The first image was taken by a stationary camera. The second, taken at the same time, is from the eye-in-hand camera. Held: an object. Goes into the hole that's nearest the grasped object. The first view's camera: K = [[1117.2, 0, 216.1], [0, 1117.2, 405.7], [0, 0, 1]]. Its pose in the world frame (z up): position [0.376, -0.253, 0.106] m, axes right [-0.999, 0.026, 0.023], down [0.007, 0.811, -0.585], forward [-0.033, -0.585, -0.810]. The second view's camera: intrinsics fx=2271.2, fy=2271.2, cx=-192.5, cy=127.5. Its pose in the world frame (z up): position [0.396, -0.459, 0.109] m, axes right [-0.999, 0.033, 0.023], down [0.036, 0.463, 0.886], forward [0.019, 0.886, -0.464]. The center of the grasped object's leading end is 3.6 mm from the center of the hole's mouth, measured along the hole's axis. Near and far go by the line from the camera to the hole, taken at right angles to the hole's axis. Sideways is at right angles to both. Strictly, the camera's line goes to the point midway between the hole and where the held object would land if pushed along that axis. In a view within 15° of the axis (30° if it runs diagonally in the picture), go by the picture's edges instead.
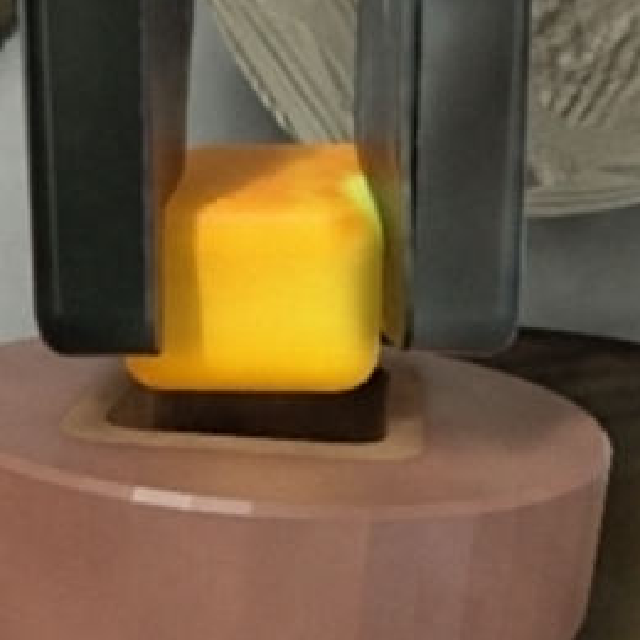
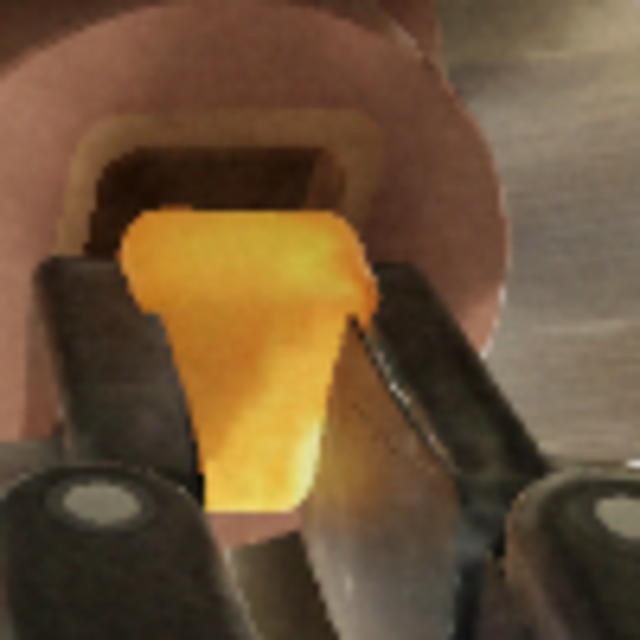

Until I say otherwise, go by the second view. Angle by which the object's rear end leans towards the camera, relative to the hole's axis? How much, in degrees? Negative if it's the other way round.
-8
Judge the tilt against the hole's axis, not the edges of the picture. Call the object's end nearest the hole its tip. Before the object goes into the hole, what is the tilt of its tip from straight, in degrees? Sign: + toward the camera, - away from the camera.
+8°
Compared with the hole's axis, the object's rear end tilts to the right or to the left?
left
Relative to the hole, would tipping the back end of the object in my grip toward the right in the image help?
Yes
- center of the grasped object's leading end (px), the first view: (267, 342)
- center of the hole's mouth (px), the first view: (262, 392)
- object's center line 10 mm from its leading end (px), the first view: (268, 203)
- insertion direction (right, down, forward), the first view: [-0.06, 0.96, 0.26]
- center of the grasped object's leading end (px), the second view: (211, 311)
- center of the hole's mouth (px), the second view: (199, 290)
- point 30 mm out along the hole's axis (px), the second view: (302, 507)
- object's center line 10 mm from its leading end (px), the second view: (229, 400)
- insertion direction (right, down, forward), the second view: [-0.06, -0.39, 0.92]
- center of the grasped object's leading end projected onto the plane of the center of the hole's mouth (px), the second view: (200, 289)
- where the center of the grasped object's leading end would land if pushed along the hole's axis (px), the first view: (264, 391)
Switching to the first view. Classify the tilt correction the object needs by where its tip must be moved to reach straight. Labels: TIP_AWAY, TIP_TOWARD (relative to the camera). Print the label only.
TIP_TOWARD
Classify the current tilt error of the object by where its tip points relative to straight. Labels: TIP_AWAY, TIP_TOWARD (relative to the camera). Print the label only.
TIP_AWAY
